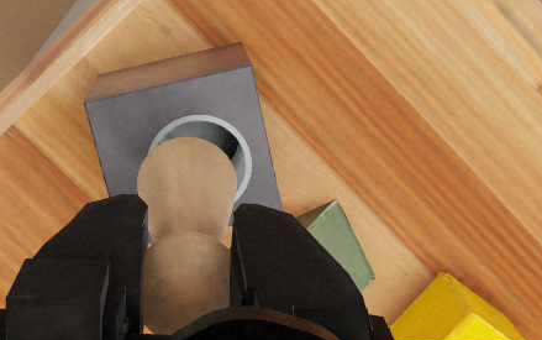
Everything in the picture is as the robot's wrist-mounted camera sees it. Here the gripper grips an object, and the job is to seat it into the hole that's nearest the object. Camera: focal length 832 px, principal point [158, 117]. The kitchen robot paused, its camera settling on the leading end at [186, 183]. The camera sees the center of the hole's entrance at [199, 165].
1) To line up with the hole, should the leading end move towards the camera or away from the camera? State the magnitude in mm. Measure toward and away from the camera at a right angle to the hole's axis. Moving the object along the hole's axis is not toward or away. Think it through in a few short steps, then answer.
Leading end at [186, 183], hole at [199, 165]
Gap along the axis ≈ 21.7 mm
Pushed straight in, it lands at [186, 157]
Its miss has a component of 8.8 px towards the camera
Scale that way ≈ 3.63 px/mm
Offset = 8.8 / 3.63 = 2.4 mm
Final answer: away, 2.4 mm

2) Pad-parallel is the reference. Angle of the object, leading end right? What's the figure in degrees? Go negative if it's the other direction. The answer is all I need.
0

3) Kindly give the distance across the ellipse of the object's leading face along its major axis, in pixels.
99 px

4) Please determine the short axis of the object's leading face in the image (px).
92 px

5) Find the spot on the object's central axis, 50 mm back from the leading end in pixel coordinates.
[188, 285]

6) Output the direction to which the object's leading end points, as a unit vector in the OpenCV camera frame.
[0.03, -0.29, 0.96]

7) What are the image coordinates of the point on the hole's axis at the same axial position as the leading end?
[200, 193]
